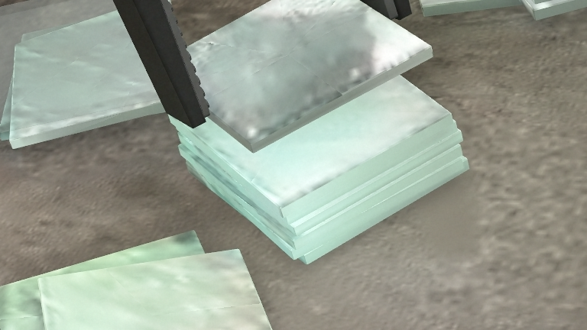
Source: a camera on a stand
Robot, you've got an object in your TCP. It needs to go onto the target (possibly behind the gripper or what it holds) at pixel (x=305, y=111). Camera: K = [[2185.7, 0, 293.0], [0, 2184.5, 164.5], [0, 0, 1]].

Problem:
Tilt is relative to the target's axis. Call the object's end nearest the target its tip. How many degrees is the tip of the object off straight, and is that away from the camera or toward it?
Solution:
3°, toward the camera
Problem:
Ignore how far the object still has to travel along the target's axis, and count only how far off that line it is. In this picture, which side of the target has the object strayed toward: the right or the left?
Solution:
It has strayed toward the left.
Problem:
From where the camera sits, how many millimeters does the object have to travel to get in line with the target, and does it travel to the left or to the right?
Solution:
0.7 mm, to the right
